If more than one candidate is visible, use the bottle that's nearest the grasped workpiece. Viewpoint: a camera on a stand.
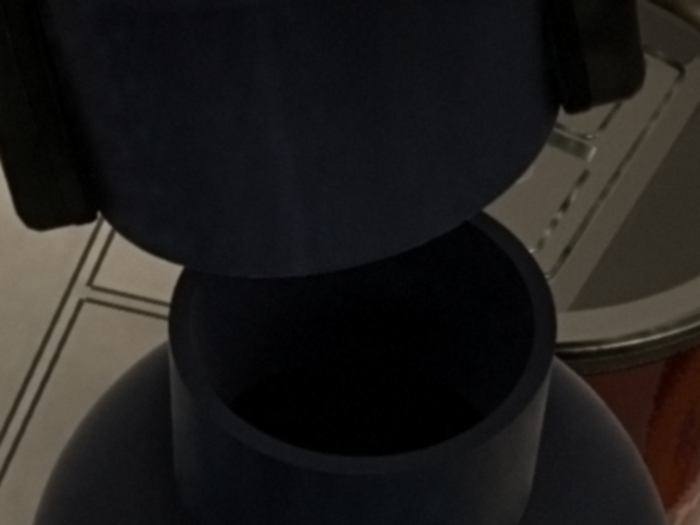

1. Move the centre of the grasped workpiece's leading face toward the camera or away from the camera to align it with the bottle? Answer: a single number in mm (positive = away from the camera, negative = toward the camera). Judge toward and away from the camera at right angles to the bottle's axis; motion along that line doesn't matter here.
-4
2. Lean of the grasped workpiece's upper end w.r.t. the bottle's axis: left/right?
left
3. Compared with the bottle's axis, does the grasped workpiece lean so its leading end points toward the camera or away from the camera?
toward
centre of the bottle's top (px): (360,319)
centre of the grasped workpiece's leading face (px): (318,126)
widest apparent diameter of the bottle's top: 390 px
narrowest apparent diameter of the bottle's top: 296 px
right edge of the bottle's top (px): (558,325)
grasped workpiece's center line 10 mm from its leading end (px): (299,32)
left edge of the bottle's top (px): (167,314)
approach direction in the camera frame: [0.11, 0.56, 0.82]
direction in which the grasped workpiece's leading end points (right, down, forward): [0.27, 0.68, 0.68]
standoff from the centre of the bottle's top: 21 mm
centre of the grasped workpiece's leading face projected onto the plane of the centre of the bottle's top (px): (313,283)
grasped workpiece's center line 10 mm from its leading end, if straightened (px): (321,42)
